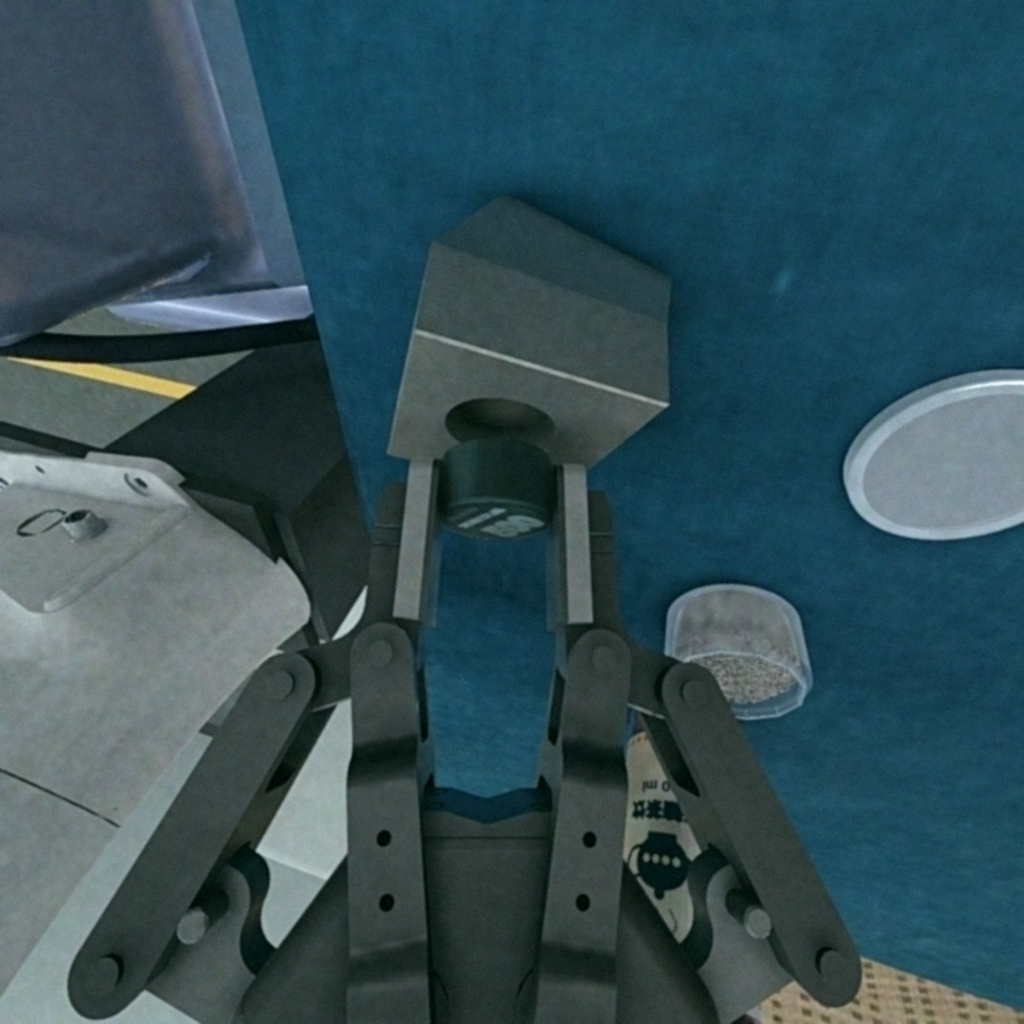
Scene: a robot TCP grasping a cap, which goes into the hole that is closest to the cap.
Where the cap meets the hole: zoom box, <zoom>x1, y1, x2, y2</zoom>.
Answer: <zoom>420, 340, 620, 540</zoom>
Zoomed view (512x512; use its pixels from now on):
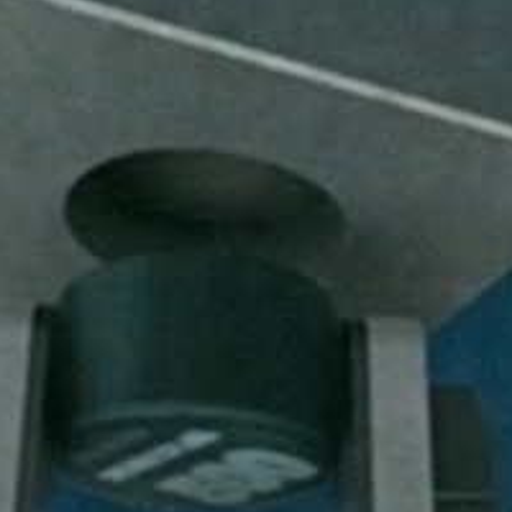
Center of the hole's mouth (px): (206, 229)
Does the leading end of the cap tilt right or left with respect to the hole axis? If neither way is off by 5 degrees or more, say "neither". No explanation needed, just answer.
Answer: neither
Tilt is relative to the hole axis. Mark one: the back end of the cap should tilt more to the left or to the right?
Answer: left
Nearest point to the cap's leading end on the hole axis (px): (196, 318)
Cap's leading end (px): (198, 318)
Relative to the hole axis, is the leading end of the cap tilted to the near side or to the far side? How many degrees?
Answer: Far side, 0.3 degrees
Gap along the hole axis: 9.9 mm
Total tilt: 4.0 degrees
